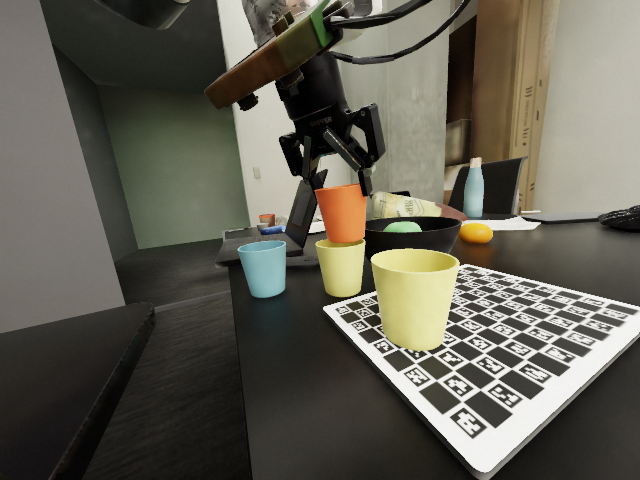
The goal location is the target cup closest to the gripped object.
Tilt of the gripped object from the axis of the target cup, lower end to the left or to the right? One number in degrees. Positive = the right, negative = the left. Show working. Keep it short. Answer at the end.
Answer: Lower end at (346, 238)
50 mm back along its center line: (342, 206)
If it were straight, that would be at (344, 206)
The difference has a component of 1.9 px to the left
At about 0.66 px/mm, that's 1.9 / 0.66 = 2.9 mm
Its rear end leans asin(2.9 / 50) = 3° that way, so its lower end points to the right
Answer: +3
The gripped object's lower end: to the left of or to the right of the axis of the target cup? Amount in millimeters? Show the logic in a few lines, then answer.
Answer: Lower end at (346, 238), target cup at (340, 241)
Gap along the axis ≈ 4.3 mm
Pushed straight in, it lands at (346, 240)
Its miss has a component of 6.5 px to the right
Scale that way ≈ 0.64 px/mm
Offset = 6.5 / 0.64 = 10.2 mm
Answer: right, 10.2 mm
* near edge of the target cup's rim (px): (339, 247)
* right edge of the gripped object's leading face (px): (364, 236)
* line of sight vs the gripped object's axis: 74 degrees
